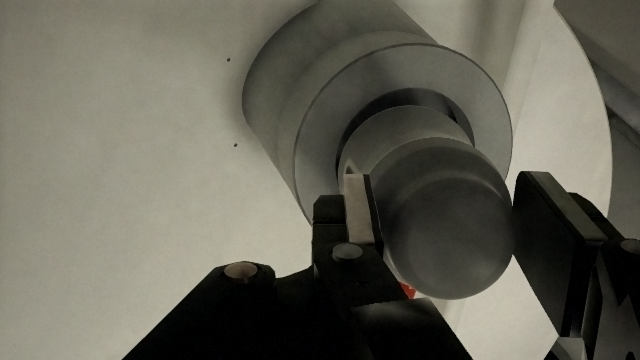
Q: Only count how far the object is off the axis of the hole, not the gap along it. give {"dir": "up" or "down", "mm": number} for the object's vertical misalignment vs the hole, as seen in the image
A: {"dir": "down", "mm": 1.5}
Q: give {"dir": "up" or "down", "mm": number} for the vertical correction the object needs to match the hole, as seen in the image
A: {"dir": "up", "mm": 1.5}
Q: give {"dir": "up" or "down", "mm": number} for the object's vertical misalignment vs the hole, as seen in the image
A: {"dir": "down", "mm": 1.5}
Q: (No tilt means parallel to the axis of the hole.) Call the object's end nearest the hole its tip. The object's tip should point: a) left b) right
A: a
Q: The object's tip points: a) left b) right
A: b
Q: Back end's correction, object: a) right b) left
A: a
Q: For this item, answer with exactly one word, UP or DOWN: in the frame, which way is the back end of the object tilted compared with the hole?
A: UP
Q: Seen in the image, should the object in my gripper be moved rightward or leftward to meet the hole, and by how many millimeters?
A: Rightward, 3.1 mm
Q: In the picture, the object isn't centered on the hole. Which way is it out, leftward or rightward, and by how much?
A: Leftward, 3.1 mm
